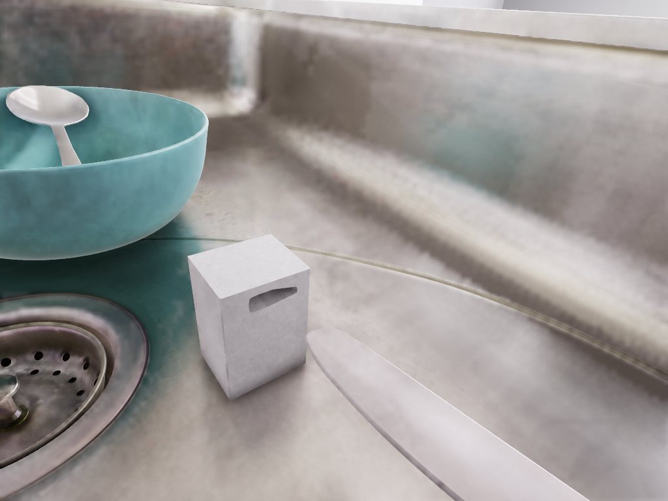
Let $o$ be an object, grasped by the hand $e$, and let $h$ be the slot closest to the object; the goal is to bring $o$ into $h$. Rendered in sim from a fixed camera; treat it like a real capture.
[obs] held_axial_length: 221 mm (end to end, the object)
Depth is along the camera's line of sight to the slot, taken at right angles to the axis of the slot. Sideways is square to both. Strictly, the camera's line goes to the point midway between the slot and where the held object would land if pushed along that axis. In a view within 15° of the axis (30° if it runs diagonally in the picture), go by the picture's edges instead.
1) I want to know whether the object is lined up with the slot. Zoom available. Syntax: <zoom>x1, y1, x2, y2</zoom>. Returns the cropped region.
<zoom>200, 230, 440, 470</zoom>
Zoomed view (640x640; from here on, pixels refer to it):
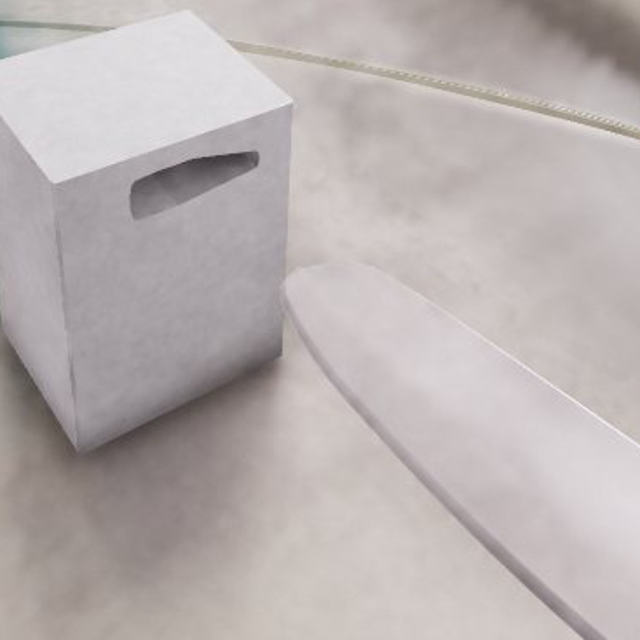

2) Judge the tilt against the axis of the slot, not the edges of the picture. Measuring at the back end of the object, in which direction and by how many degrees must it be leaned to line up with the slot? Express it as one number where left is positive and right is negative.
+7°

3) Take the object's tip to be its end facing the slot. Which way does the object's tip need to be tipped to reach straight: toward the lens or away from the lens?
Toward the lens, by 9°.

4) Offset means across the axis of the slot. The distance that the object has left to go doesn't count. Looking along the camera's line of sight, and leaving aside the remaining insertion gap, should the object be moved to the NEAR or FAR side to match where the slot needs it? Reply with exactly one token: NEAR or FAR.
FAR

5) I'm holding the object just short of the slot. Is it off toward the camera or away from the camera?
It's off toward the camera.

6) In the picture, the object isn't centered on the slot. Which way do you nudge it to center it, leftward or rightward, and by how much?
Leftward, 2 mm

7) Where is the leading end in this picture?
x=300, y=269

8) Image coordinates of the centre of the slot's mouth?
x=196, y=178

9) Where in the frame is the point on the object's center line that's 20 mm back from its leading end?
x=408, y=350

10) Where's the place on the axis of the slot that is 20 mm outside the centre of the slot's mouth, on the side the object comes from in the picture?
x=277, y=264

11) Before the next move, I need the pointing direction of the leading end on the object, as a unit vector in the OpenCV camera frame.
[-0.61, -0.28, 0.75]

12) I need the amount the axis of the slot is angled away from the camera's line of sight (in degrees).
46 degrees

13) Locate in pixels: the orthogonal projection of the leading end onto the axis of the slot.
x=297, y=285

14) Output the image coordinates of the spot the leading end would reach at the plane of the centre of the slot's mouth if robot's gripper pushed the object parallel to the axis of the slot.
x=199, y=163
